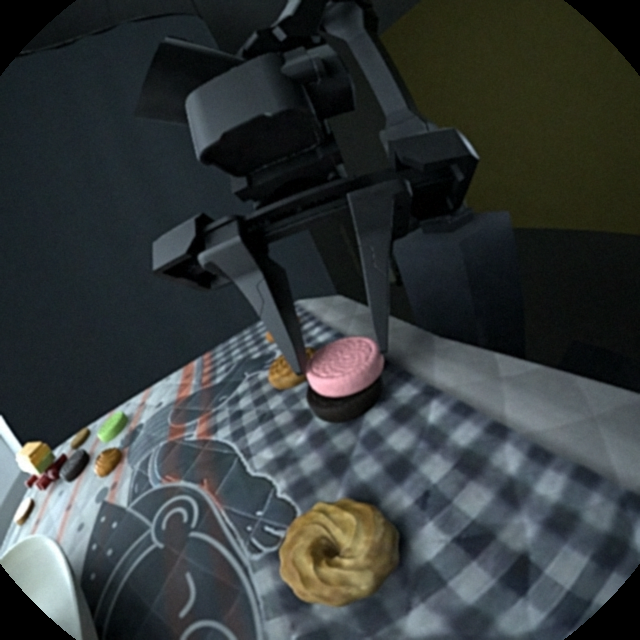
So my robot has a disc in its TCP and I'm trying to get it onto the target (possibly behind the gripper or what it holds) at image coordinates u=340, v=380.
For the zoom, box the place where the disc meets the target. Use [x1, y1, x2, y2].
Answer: [270, 330, 440, 500]
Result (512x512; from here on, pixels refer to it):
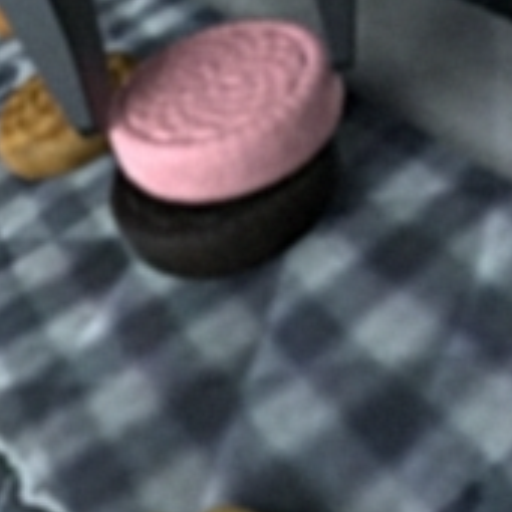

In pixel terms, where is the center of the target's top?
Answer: [212, 153]

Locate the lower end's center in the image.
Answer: [232, 125]

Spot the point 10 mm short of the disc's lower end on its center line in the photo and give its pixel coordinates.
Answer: [214, 78]

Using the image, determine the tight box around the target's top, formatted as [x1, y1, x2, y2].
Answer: [104, 80, 325, 238]

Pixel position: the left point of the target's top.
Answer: [105, 203]

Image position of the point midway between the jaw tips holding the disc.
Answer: [232, 102]

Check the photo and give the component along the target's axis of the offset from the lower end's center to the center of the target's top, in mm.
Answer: 2.2

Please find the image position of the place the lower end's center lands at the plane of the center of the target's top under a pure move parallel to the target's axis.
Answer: [236, 135]

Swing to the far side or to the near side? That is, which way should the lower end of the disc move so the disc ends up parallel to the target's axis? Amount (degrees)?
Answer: 0.0°

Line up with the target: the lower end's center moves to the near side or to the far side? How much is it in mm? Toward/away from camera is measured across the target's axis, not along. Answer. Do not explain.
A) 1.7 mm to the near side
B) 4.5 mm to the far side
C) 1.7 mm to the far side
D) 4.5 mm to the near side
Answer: A
